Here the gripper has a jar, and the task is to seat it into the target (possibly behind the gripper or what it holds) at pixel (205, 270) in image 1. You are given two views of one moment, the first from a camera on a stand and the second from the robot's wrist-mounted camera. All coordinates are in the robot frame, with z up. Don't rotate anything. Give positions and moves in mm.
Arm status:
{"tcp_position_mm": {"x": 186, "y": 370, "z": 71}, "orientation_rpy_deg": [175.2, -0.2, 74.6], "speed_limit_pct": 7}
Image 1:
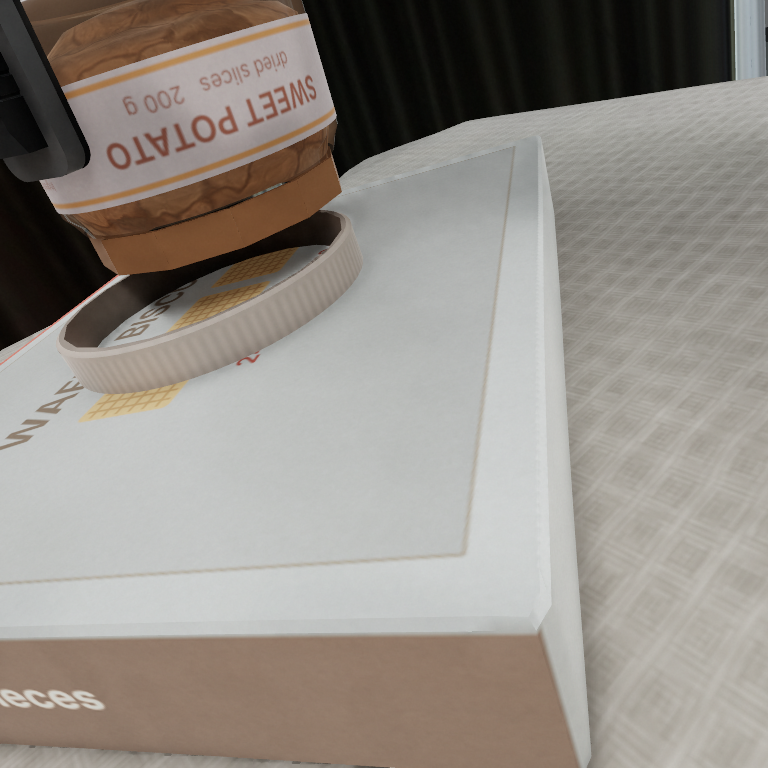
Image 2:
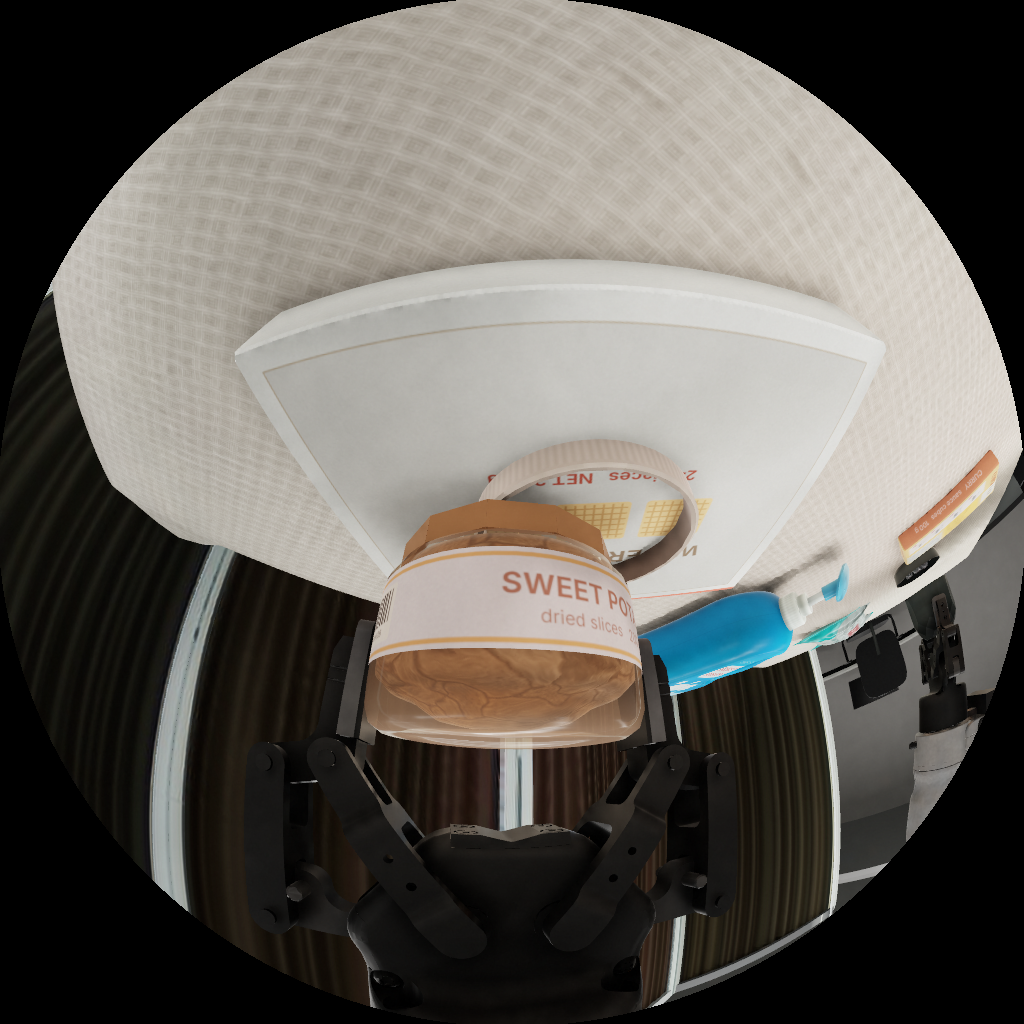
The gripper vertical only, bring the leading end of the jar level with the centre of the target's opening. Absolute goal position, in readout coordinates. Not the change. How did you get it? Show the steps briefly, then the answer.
Now at {"x": 186, "y": 370, "z": 71}
Move by {"x": 0, "y": 0, "z": -5}
x: 186 + 0 = 186
y: 370 + 0 = 370
z: 71 - 5 = 66
Answer: {"x": 186, "y": 370, "z": 66}
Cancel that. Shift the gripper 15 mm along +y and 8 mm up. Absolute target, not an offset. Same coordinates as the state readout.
{"x": 186, "y": 385, "z": 79}
